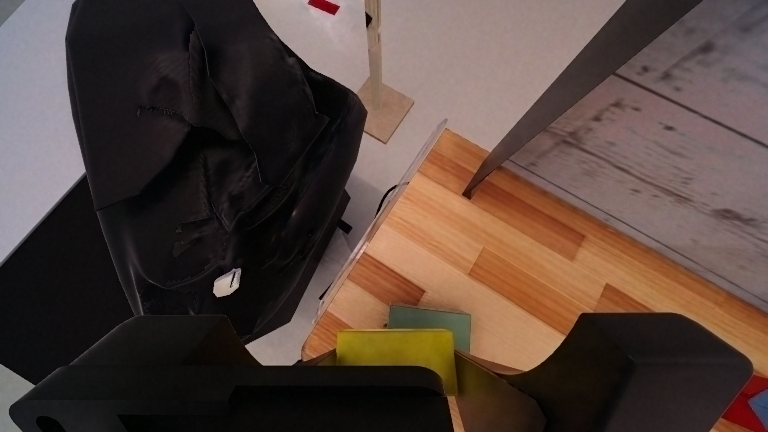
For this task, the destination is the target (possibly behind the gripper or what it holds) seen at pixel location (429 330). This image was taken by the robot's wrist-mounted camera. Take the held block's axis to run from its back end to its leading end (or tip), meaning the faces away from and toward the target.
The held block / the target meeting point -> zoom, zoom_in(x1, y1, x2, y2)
zoom_in(220, 132, 520, 432)
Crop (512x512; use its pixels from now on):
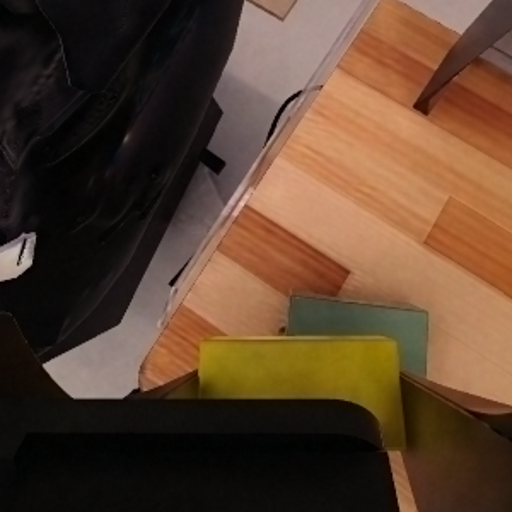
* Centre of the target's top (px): (357, 339)
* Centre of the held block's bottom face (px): (297, 380)
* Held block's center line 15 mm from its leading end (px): (298, 386)
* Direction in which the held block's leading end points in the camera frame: [0.02, 0.37, 0.93]
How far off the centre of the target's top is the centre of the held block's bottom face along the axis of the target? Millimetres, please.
Can't tell exactly from nearly end-on: about 27 to 49 mm. A look from the side would settle it.
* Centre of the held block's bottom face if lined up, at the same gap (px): (372, 360)
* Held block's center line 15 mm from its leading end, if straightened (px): (299, 395)
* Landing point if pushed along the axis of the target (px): (295, 355)
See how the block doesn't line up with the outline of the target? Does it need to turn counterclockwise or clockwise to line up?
clockwise
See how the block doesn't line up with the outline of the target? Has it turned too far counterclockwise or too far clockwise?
counterclockwise
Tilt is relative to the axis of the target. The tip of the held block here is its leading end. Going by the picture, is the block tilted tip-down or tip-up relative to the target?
tip-down
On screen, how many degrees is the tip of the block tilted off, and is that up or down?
9.3°, down
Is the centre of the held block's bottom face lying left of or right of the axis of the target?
Left
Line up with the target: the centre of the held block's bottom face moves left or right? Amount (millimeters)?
26 mm right
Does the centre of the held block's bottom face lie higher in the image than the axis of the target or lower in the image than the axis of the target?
Lower
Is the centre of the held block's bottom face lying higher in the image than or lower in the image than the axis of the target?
Lower
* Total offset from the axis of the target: 27 mm
